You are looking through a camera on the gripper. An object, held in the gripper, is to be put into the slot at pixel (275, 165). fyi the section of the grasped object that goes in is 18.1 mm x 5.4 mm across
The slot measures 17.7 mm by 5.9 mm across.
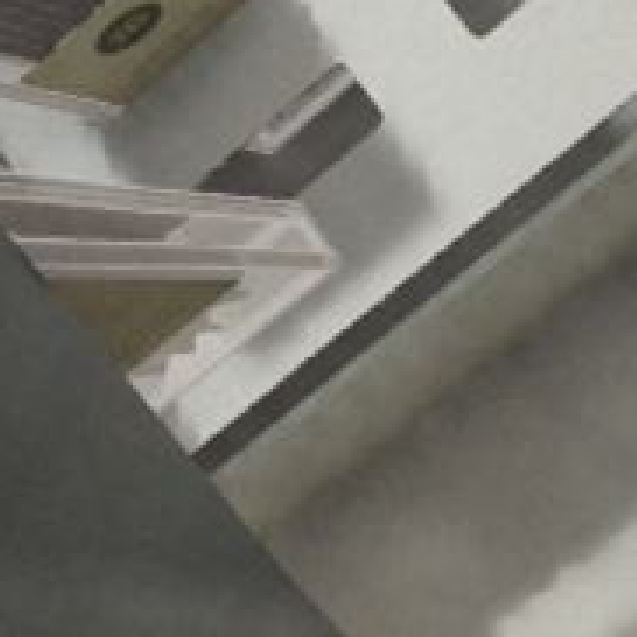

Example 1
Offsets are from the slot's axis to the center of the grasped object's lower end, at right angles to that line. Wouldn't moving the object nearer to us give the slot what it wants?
No
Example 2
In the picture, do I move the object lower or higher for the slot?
Move it higher in the picture.
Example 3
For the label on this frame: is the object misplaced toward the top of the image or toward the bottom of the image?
Bottom
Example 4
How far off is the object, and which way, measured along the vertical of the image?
10.7 mm toward the bottom
